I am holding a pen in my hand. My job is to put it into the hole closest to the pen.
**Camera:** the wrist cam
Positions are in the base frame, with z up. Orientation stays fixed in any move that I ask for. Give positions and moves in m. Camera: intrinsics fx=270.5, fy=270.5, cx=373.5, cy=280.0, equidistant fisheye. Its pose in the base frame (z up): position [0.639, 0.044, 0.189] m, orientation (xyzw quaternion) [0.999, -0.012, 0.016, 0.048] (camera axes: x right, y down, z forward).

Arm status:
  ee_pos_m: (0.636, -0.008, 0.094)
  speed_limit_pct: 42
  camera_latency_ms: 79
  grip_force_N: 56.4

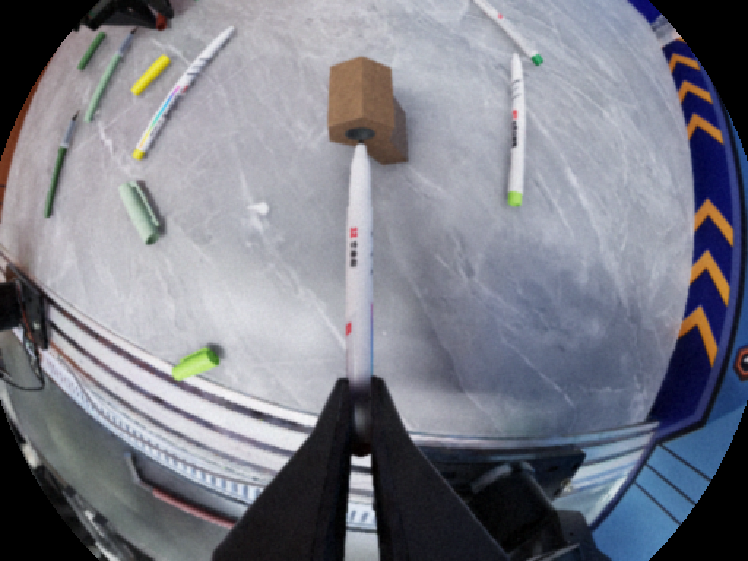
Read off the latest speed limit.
42%

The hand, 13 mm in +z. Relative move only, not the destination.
(0.000, 0.000, 0.013)
